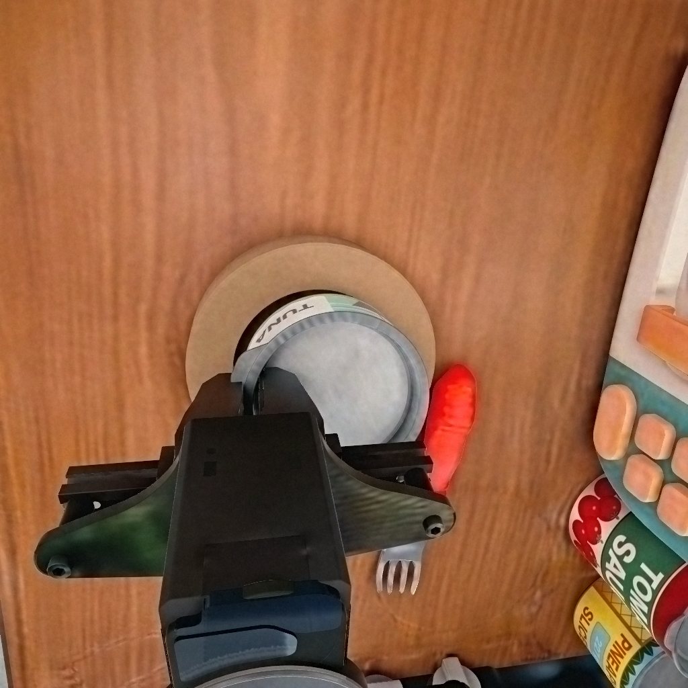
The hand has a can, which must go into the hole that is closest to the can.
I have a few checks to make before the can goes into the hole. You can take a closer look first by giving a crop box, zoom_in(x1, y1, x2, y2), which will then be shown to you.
zoom_in(150, 250, 490, 590)
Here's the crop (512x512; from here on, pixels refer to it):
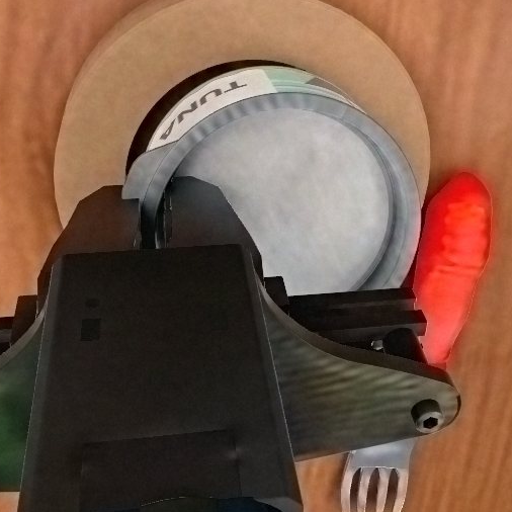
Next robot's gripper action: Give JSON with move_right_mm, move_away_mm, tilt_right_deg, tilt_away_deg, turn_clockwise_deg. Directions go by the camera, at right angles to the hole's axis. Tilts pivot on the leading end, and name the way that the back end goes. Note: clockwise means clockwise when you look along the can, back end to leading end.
{"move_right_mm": -3.0, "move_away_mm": 1.8, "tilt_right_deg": -1, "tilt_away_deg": 2, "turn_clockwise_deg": 0}
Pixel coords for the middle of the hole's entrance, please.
(250, 179)
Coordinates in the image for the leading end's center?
(263, 183)
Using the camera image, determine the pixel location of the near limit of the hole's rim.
(208, 67)
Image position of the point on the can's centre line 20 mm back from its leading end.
(276, 212)
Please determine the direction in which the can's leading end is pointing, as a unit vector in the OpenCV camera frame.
[-0.19, -0.30, 0.94]
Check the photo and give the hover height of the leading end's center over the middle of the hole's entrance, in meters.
0.0099
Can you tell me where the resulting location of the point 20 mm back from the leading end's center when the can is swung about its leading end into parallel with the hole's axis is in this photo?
(275, 215)
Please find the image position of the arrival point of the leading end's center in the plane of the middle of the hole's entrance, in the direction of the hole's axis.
(258, 170)
